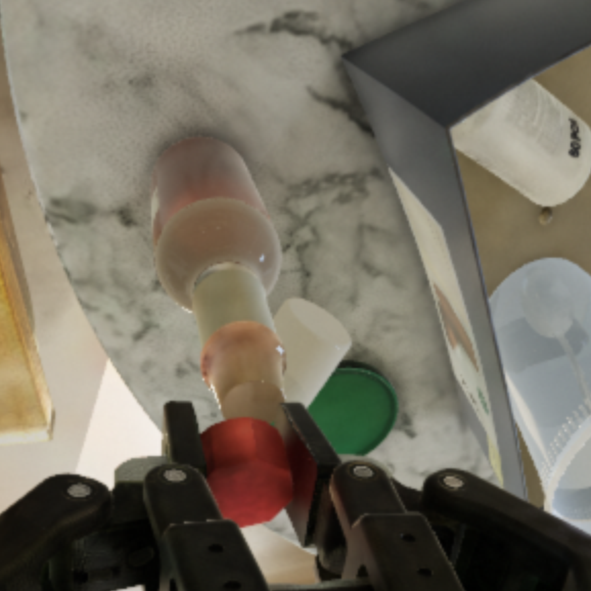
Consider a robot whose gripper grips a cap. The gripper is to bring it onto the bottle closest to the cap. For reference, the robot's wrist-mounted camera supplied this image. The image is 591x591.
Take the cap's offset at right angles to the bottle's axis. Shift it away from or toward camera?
Away
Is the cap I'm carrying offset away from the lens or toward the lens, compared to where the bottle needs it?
It's offset toward the lens.
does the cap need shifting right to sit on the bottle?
yes
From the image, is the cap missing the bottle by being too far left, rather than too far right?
Yes
